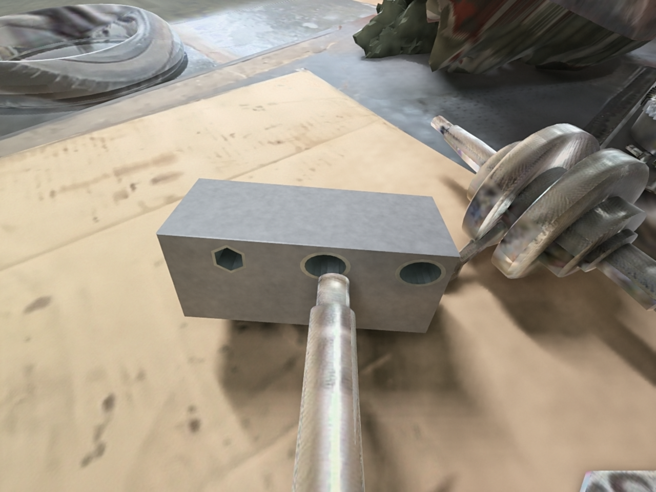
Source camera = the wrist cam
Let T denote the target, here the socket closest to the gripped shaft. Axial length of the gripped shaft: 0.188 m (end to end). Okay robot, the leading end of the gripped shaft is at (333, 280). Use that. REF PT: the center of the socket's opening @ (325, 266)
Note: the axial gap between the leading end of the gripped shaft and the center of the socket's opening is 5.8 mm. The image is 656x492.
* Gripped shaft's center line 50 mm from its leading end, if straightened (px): (331, 409)
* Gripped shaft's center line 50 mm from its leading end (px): (329, 412)
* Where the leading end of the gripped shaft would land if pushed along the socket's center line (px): (334, 270)
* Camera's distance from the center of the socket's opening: 12.8 cm

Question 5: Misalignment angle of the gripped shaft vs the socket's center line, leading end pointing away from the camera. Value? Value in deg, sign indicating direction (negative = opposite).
-2

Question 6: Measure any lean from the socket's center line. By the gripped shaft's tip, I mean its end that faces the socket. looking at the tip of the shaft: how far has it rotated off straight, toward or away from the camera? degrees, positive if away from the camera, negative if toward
-2°
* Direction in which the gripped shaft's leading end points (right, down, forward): [0.04, -0.65, 0.76]

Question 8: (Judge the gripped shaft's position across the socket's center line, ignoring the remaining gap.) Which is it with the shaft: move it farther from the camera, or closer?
Move it closer to the camera, 2 mm.

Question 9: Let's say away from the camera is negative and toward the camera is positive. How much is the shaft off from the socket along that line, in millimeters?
-2 mm
